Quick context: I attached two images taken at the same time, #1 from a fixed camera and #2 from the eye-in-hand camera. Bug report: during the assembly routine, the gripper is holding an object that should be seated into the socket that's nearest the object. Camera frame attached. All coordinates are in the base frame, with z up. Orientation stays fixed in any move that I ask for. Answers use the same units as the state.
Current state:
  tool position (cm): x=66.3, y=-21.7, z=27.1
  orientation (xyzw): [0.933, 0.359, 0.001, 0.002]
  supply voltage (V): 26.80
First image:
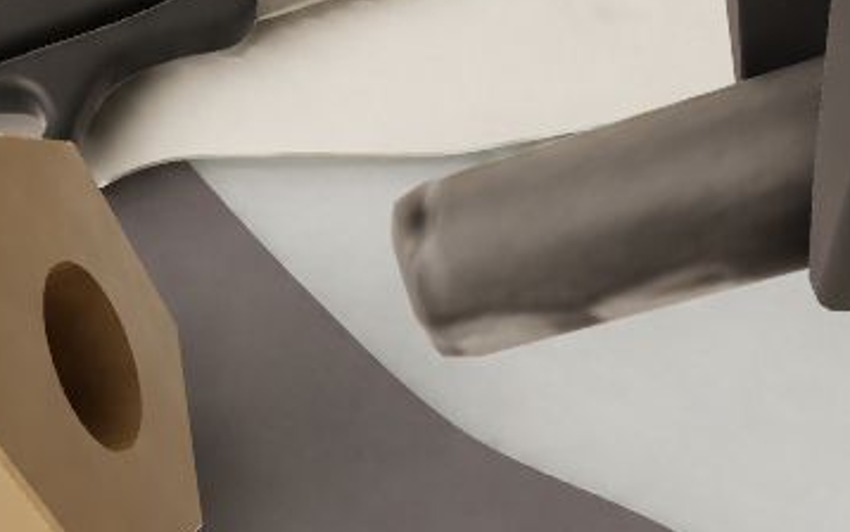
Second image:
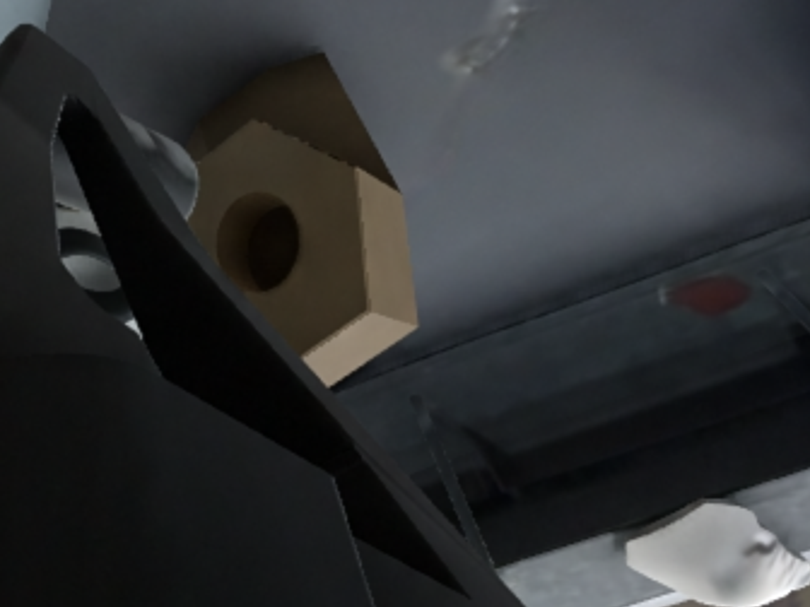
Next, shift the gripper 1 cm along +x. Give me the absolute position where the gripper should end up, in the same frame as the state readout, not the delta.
x=67.3, y=-21.7, z=27.1
